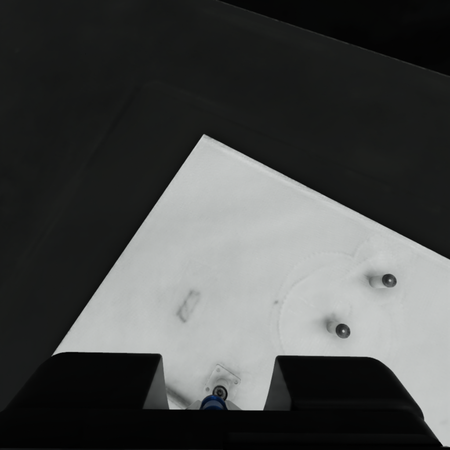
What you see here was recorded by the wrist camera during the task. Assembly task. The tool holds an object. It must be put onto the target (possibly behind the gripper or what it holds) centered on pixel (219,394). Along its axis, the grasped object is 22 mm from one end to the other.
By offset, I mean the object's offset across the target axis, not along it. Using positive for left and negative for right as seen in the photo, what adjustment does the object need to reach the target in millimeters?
-1.7 mm
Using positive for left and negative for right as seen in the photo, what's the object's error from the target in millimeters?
+1.7 mm
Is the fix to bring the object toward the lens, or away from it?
Toward the lens, 6.7 mm.
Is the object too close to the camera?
No.
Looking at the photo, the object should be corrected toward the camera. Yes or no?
Yes
